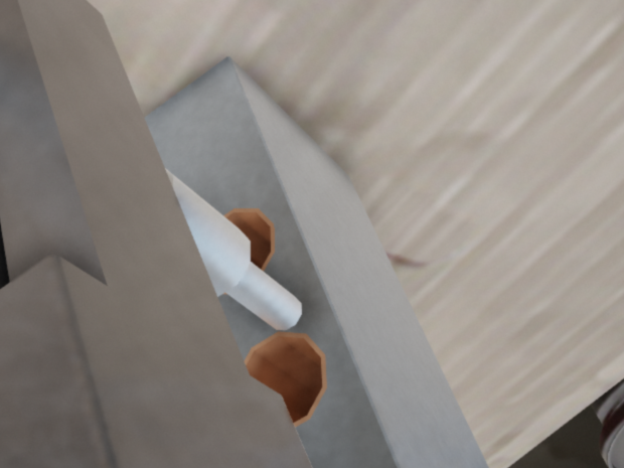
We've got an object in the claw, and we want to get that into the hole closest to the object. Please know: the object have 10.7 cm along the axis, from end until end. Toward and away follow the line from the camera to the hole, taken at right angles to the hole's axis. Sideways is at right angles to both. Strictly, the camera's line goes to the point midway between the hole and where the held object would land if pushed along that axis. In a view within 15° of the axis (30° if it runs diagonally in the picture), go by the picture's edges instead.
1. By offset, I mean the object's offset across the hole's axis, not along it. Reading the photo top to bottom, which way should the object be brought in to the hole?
Toward the bottom
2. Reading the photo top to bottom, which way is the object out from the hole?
Toward the top
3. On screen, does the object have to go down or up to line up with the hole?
Down
